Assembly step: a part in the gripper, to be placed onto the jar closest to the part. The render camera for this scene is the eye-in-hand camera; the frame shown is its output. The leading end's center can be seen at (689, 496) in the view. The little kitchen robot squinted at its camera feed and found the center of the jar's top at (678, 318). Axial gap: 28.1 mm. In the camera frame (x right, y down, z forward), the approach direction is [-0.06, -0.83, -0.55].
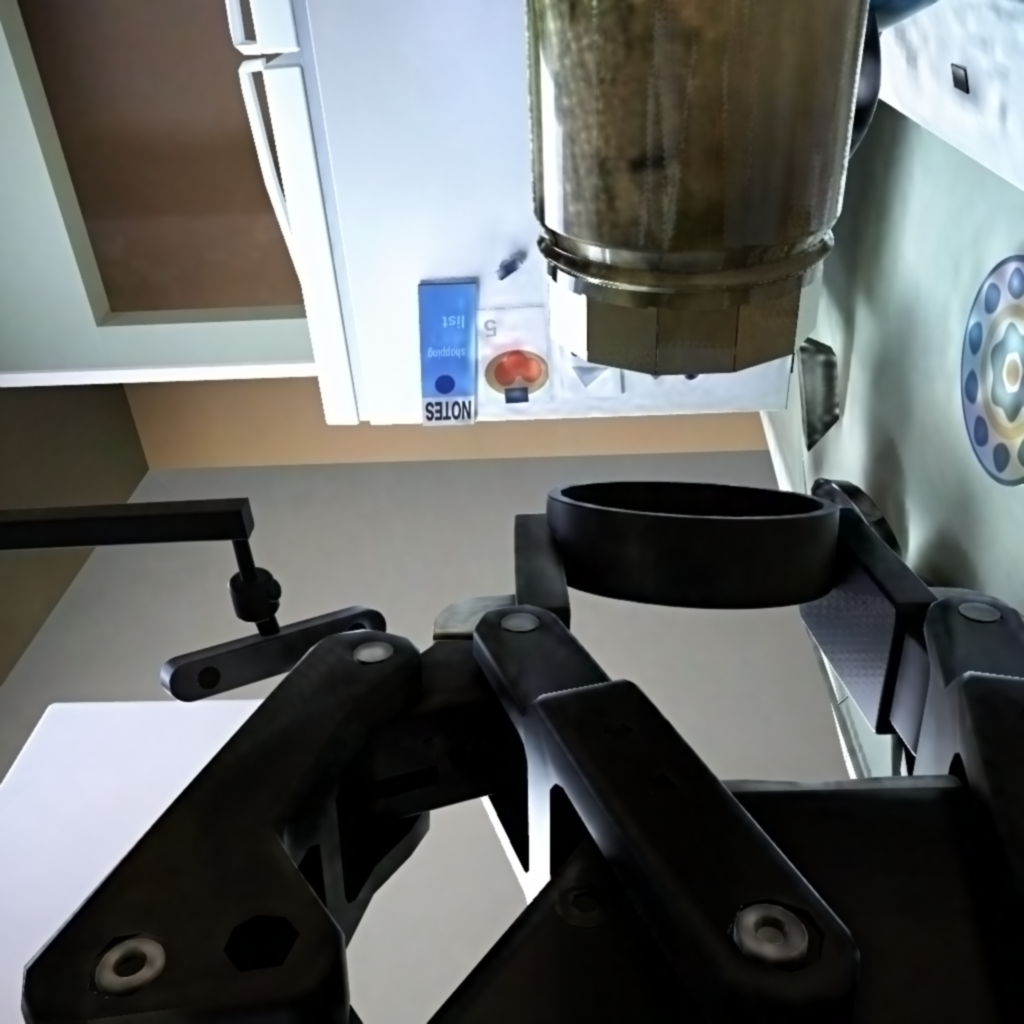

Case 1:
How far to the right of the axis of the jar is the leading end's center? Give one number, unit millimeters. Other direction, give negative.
3.2
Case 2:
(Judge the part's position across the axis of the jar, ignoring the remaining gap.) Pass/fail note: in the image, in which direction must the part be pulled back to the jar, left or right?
Left
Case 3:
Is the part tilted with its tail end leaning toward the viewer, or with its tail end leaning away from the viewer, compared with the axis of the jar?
toward
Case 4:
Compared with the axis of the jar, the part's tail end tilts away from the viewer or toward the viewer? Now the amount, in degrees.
toward, 25°
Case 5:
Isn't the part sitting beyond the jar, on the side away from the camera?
No
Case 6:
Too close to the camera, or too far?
Too close.
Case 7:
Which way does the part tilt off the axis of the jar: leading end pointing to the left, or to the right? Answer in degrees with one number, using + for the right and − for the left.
0
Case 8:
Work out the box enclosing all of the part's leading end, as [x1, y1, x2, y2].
[547, 480, 838, 519]
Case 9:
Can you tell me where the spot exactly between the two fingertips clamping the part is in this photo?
(676, 557)
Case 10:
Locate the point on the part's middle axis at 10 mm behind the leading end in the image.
(686, 555)
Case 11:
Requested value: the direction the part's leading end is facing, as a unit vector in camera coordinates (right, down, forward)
[0.03, -0.99, -0.15]
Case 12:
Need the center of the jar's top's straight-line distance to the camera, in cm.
15.6 cm
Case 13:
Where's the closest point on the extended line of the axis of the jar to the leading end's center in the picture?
(671, 471)
